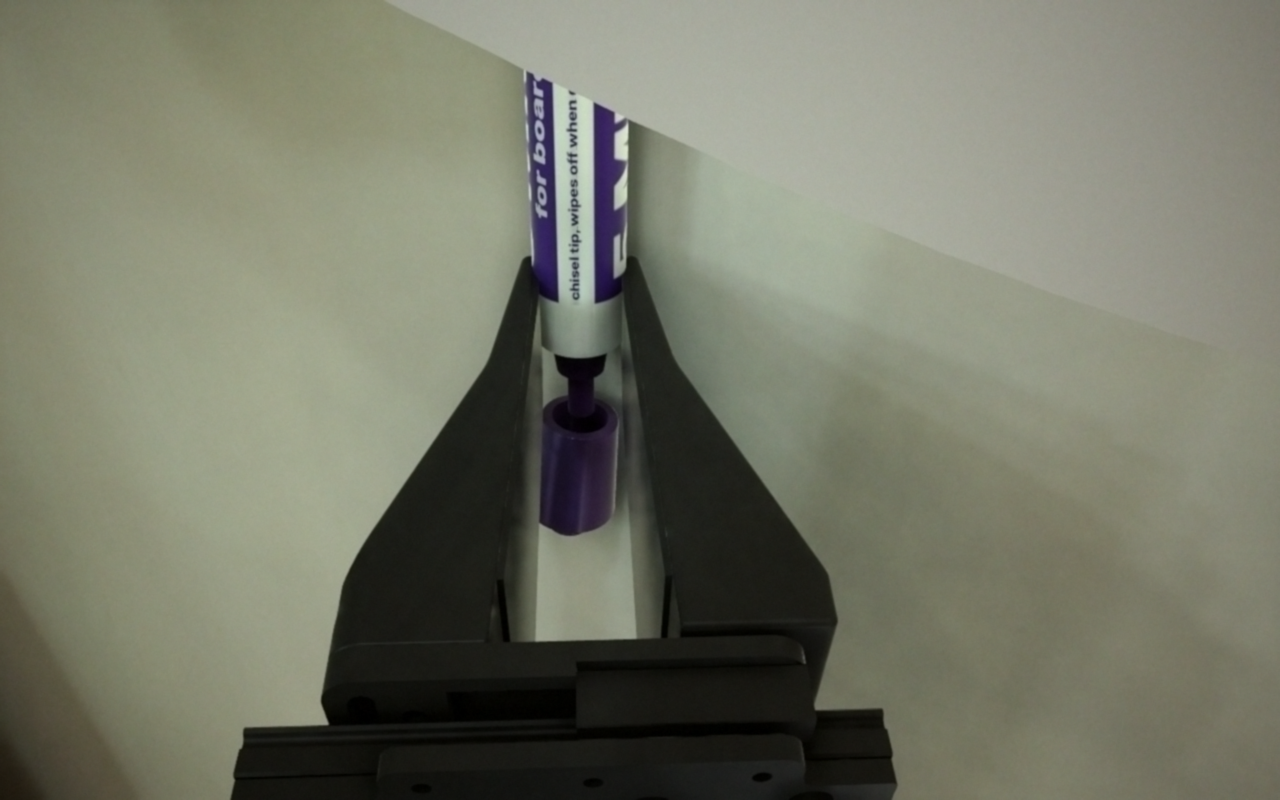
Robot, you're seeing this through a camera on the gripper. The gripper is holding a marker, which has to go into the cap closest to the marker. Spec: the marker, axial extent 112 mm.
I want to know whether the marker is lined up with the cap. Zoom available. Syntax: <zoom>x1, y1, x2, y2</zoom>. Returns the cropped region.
<zoom>460, 250, 690, 480</zoom>
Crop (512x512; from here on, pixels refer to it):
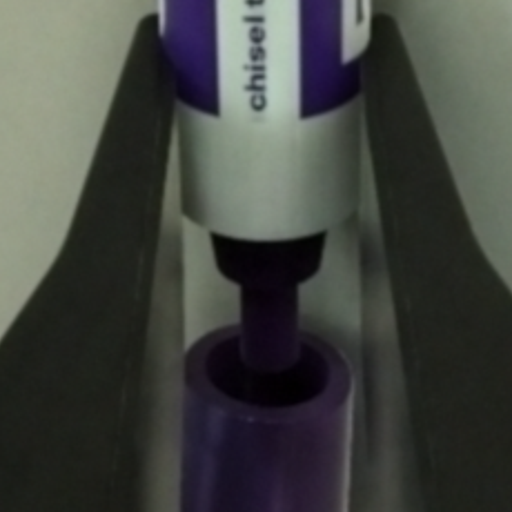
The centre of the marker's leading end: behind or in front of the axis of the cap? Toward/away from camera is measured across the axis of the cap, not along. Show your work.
Leading end at [270, 373], cap at [267, 369]
Gap along the axis ≈ 1.2 mm
Pushed straight in, it lands at [269, 385]
Its miss has a component of 15.6 px toward the viewer
Scale that way ≈ 6.68 px/mm
Offset = 15.6 / 6.68 = 2.3 mm
So: in front
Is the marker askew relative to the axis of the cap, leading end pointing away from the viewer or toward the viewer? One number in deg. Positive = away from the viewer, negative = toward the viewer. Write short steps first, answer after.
If it were straight, the marker would be seen about 54° from end-on
It's seen about 53° from end-on
Its tail end leans 54 - 53 = 1° toward the viewer, so its leading end points away from the viewer
So: 1
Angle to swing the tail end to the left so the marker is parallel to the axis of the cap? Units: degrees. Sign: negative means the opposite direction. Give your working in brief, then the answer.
Leading end at [270, 373]
30 mm back along its center line: [266, 73]
If it were straight, that would be at [304, 73]
The difference has a component of 37.7 px to the left
At about 12.5 px/mm, that's 37.7 / 12.5 = 3.0 mm
Its tail end leans asin(3.0 / 30) = 6° that way, so its leading end points to the right
So: -6
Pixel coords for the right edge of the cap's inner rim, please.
[330, 376]
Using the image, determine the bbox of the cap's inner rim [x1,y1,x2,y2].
[204, 332, 330, 407]
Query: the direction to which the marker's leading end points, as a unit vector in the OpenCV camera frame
[-0.02, 0.81, 0.58]
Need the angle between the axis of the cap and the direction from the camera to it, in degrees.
54°
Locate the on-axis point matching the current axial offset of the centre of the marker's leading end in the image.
[268, 358]
